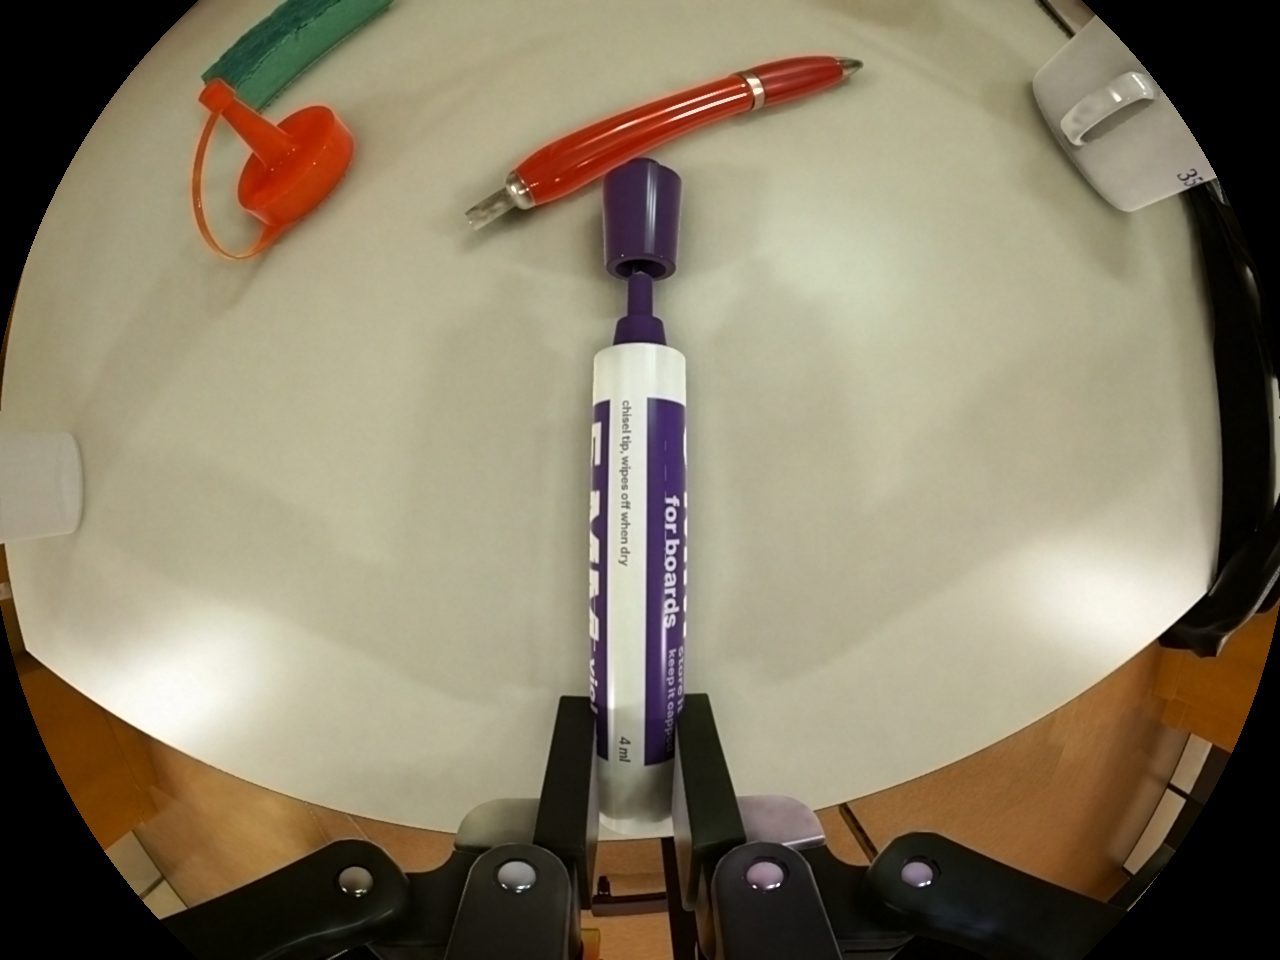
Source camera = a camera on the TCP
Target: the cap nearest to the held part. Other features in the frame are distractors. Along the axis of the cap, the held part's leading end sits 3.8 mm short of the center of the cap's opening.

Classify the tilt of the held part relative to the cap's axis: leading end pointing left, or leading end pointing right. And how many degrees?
left, 1°
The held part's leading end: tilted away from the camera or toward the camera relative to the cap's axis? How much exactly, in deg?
away, 7°
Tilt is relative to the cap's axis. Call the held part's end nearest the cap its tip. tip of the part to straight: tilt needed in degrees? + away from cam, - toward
-7°
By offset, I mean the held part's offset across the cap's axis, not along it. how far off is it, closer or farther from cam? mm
closer, 8 mm
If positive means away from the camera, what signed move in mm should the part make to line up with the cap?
+8 mm
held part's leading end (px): (640, 271)
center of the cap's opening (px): (640, 269)
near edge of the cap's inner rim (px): (640, 259)
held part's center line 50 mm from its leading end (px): (638, 525)
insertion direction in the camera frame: [0.02, -1.00, -0.04]
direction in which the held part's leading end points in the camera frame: [0.01, -1.00, 0.07]
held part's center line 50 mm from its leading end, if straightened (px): (635, 523)
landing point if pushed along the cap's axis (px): (640, 254)
